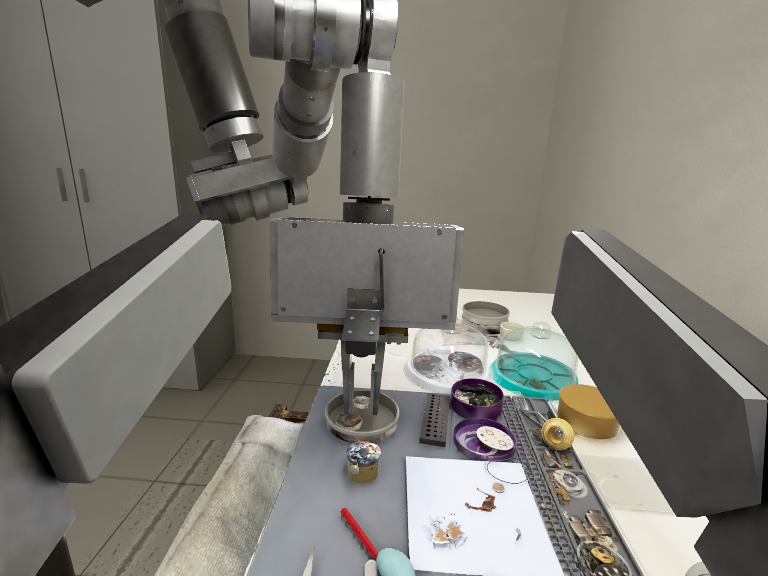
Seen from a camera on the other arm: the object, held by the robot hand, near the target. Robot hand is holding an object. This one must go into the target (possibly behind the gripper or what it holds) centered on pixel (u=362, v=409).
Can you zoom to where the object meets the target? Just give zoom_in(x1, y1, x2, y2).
zoom_in(300, 350, 430, 480)
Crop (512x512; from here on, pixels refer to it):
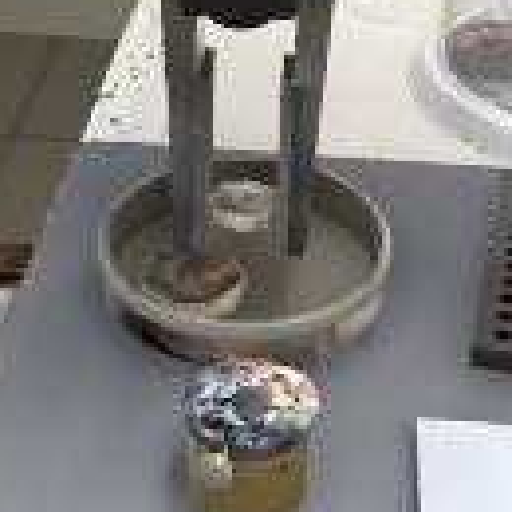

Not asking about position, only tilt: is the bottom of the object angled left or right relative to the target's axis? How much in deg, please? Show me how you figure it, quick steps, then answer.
Bottom at x=244, y=213
10 mm back along its center line: x=246, y=174
If it were straight, that would be at x=245, y=176
The difference has a component of 0.6 px right
At about 4.28 px/mm, that's 0.6 / 4.28 = 0.1 mm
Its top leans asin(0.1 / 10) = 1° that way, so its bottom points left
Answer: 1° left

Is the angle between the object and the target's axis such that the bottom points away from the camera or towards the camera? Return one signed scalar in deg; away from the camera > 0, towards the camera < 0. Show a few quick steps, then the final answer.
If it were straight, the object would be seen about 56° from end-on
It's seen about 63° from end-on
Its top leans 63 - 56 = 7° away from the camera, so its bottom points towards the camera
Answer: -7

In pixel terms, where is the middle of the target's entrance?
x=245, y=233

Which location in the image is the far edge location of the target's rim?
x=247, y=159

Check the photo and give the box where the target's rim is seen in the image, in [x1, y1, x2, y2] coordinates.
[109, 160, 382, 319]

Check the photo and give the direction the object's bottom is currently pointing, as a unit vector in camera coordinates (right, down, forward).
[-0.05, 0.98, 0.21]

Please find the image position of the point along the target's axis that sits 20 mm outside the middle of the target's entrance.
x=247, y=159

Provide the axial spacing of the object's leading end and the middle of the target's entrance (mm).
5.1

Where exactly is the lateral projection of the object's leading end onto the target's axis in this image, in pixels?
x=246, y=215

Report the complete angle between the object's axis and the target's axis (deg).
6
